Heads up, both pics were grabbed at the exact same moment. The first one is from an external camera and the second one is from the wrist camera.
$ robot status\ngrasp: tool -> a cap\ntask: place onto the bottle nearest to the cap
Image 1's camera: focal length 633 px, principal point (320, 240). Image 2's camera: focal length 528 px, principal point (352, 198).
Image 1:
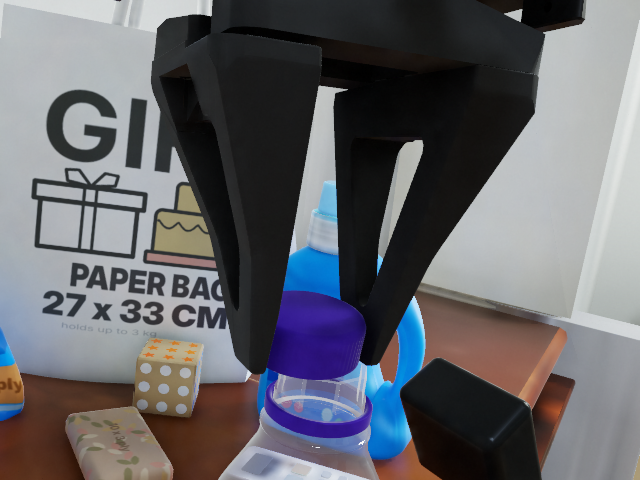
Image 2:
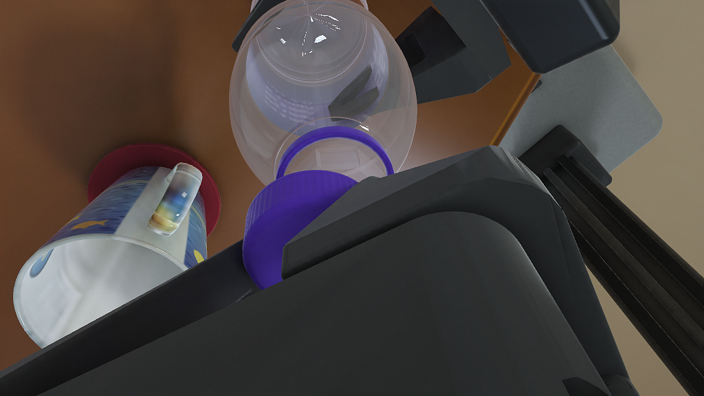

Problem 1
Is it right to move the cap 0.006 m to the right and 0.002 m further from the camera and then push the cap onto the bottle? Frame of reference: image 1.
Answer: No. Swing the cap's back end 7° further from the camera, pivoting on its leading end. Then make that move, and push it straight on.

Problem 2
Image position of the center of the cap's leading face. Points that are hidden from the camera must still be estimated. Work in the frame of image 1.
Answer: (303, 350)

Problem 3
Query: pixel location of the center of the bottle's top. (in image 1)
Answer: (324, 363)

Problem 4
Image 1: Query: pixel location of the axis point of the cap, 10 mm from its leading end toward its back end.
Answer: (309, 316)

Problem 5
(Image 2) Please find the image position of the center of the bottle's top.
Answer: (338, 208)

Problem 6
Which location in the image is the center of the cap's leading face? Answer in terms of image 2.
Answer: (313, 224)

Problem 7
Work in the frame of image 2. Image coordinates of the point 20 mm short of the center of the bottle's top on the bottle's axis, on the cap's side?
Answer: (347, 261)

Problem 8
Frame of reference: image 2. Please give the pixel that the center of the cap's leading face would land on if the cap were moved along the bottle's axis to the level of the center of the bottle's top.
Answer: (312, 216)

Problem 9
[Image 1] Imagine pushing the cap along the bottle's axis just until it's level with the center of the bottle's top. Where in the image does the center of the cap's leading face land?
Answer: (301, 362)
